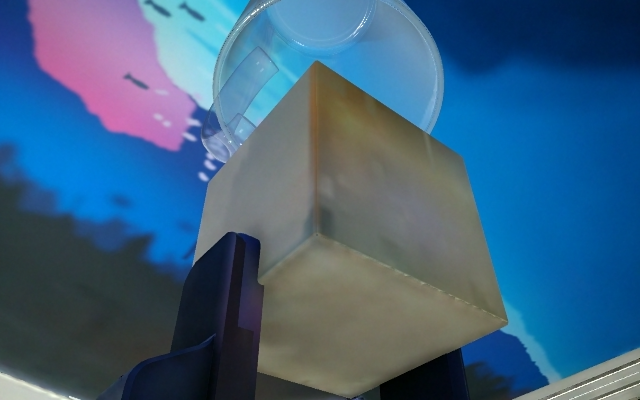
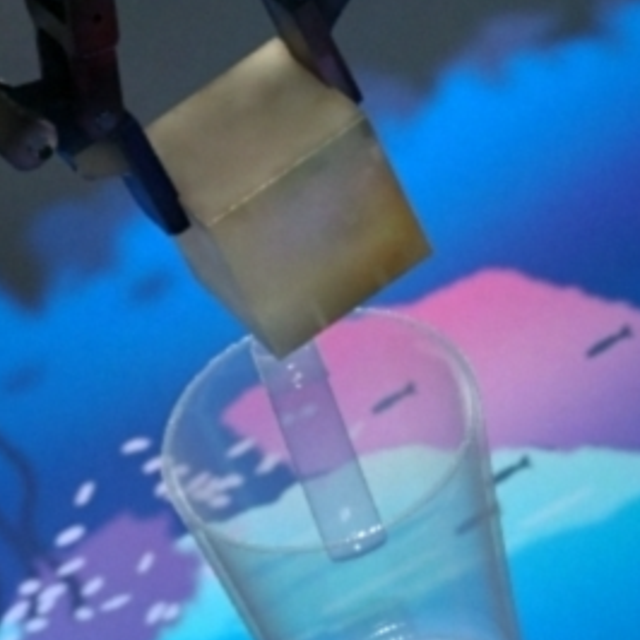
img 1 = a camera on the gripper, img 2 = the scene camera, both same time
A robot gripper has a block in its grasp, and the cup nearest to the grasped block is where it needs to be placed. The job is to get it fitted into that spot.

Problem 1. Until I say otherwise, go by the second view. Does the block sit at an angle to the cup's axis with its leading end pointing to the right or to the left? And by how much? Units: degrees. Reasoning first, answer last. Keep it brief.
Leading end at (313, 266)
50 mm back along its center line: (242, 129)
If it were straight, that would be at (266, 132)
The difference has a component of 21.4 px to the left
At about 3.9 px/mm, that's 21.4 / 3.9 = 5.5 mm
Its rear end leans asin(5.5 / 50) = 6° that way, so its leading end points to the right
Answer: Right, 6°

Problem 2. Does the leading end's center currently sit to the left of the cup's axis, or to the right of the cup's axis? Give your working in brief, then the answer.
Leading end at (313, 266), cup at (318, 426)
Gap along the axis ≈ 64.4 mm
Pushed straight in, it lands at (369, 428)
Its miss has a component of 47.5 px to the right
Scale that way ≈ 3.64 px/mm
Offset = 47.5 / 3.64 = 13.0 mm
Answer: Right

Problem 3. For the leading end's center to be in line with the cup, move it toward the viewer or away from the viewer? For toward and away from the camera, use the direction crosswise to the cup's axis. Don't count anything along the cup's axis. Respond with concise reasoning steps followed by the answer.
The second view: leading end at (313, 266), cup at (318, 426)
The first view: leading end at (332, 169), cup at (328, 102)
Let g be the gap along the axis, d the offset away from the second view's camera, and s the offset to the right in the second view
s ≈ 13.0 mm
In the second view it looks 40.2 mm out along the axis: 0.71 g + 0.71 d - 0.01 s = 40.2
In the first view it looks -0.3 mm across the axis (right is positive): -0.86 d - 0.51 s = -0.3
Solving: g = 64.2 mm, d = -7.4 mm
Answer: Away

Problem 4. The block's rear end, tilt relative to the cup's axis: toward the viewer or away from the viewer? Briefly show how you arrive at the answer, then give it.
Leading end at (313, 266)
50 mm back along its center line: (242, 129)
If it were straight, that would be at (266, 132)
The difference has a component of 12.0 px away from the viewer
At about 2.56 px/mm, that's 12.0 / 2.56 = 4.7 mm
Its rear end leans asin(4.7 / 50) = 5° that way, so its leading end points toward the viewer
Answer: Away
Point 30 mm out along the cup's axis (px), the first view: (331, 145)
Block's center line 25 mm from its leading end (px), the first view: (335, 241)
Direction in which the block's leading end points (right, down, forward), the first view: [-0.01, -0.74, 0.67]
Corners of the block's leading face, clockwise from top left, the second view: (193, 279), (345, 173), (436, 253), (279, 363)
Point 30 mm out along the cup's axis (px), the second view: (291, 352)
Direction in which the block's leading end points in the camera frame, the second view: [0.40, 0.67, 0.62]
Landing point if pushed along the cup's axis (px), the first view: (325, 67)

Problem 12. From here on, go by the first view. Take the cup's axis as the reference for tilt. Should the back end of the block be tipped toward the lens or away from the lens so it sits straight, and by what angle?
Toward the lens, 8°

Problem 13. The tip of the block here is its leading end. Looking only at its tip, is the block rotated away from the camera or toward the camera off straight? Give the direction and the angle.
Toward the camera, 8°
